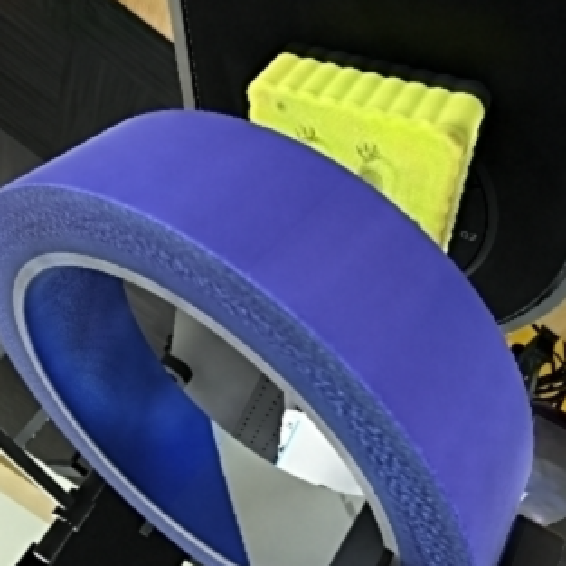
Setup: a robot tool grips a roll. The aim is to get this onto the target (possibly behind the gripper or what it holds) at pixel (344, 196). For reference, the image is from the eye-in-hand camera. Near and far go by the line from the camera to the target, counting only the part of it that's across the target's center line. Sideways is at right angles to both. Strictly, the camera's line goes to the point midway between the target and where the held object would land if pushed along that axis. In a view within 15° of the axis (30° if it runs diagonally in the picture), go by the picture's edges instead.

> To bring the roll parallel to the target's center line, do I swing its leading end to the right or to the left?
Left
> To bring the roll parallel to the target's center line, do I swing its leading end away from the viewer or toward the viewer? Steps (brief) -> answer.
If it were straight, the roll would be seen about 61° from end-on
It's seen about 59° from end-on
Its rear end leans 61 - 59 = 2° toward the viewer, so its leading end points away from the viewer
So: Toward
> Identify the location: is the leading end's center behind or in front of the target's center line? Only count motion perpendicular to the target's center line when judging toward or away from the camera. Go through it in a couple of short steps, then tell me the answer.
Leading end at x=264, y=359, target at x=344, y=196
Gap along the axis ≈ 46.8 mm
Pushed straight on, it lands at x=352, y=216
Its miss has a component of 12.9 px away from the viewer
Scale that way ≈ 2.97 px/mm
Offset = 12.9 / 2.97 = 4.3 mm
So: Behind
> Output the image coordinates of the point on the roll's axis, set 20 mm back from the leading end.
x=199, y=433
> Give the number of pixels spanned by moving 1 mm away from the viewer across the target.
3.0
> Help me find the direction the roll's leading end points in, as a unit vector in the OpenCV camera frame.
[0.54, -0.56, 0.63]
